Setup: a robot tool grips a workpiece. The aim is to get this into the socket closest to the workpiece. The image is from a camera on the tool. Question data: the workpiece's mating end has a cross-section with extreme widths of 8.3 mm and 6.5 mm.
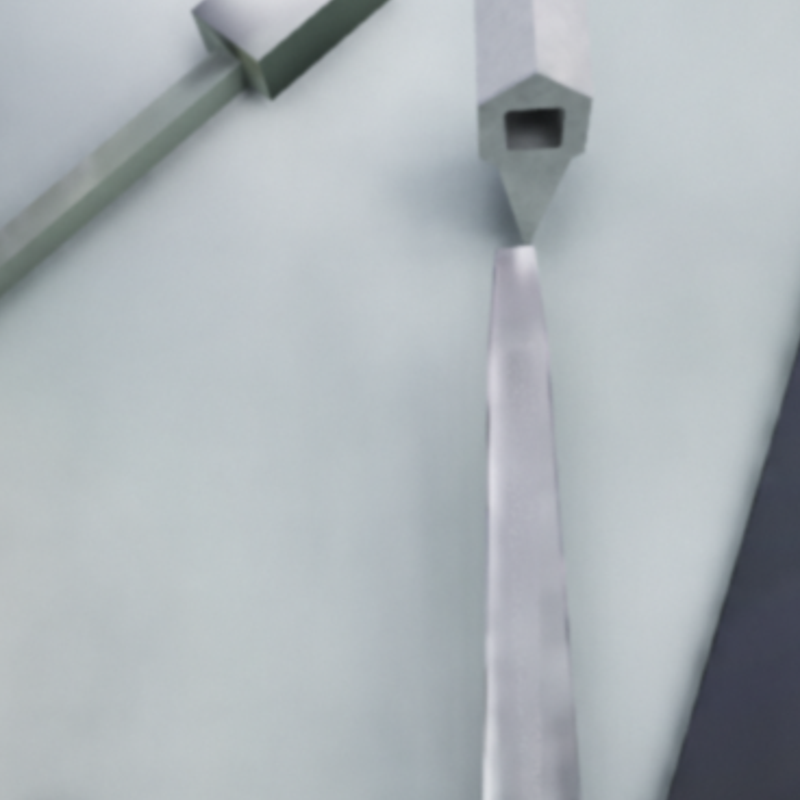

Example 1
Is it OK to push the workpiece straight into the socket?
No. Tilt the workpiece's back end 2.8° nearer to the camera, pivoting on its leading end. Twist it 3.9° clockwise, as seen from its back end. Shift the workpiece 3.6 mm to the right. Then slide it straight in.
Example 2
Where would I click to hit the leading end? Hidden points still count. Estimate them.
(515, 257)
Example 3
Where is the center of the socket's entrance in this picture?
(533, 129)
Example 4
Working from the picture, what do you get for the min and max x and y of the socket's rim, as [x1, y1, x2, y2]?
[503, 107, 565, 151]
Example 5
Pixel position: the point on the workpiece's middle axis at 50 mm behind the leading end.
(526, 587)
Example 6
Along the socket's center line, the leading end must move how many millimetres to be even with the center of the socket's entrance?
22.8 mm
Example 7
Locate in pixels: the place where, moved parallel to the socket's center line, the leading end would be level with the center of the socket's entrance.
(510, 132)
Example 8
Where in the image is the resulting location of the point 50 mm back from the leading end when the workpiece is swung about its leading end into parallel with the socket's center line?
(528, 582)
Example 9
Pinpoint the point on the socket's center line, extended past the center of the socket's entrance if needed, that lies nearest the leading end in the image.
(539, 255)
